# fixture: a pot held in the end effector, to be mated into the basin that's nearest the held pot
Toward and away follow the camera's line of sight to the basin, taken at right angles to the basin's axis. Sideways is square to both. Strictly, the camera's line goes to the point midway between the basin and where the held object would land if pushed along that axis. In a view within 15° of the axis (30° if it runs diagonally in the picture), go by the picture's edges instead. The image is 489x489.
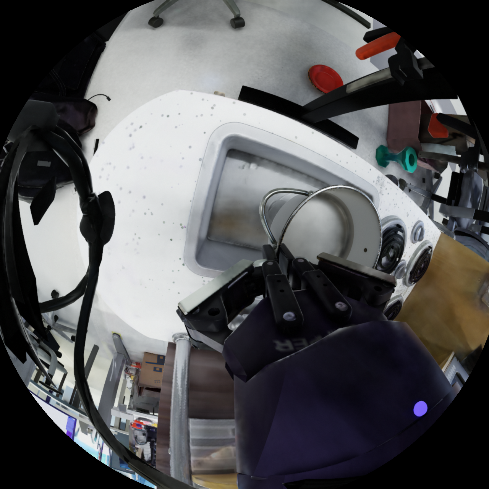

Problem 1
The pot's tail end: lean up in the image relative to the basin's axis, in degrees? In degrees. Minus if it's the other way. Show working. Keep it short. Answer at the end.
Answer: Leading end at (311, 237)
50 mm back along its center line: (332, 250)
If it were straight, that would be at (332, 257)
The difference has a component of 5.4 px up in the image
At about 0.97 px/mm, that's 5.4 / 0.97 = 5.6 mm
Its tail end leans asin(5.6 / 50) = 6° that way, so its leading end points down in the image
So: 6
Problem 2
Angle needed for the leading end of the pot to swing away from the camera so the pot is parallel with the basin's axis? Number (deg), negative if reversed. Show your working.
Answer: If it were straight, the pot would be seen about 37° from end-on
It's seen about 32° from end-on
Its tail end leans 37 - 32 = 5° toward the camera, so its leading end points away from the camera
So: -5
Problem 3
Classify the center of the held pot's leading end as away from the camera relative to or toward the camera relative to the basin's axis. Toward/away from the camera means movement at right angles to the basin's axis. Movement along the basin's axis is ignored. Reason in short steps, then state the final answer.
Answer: Leading end at (311, 237), basin at (297, 227)
Gap along the axis ≈ 7.7 mm
Pushed straight in, it lands at (308, 235)
Its miss has a component of 13.3 px away from the camera
Scale that way ≈ 0.66 px/mm
Offset = 13.3 / 0.66 = 20.2 mm
So: Away
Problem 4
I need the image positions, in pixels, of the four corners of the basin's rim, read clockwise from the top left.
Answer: (224, 131), (376, 198), (333, 287), (192, 265)
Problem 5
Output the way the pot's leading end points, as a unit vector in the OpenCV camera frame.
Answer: [-0.12, -0.29, 0.95]
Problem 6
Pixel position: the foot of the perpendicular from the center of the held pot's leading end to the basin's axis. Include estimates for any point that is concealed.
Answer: (300, 229)
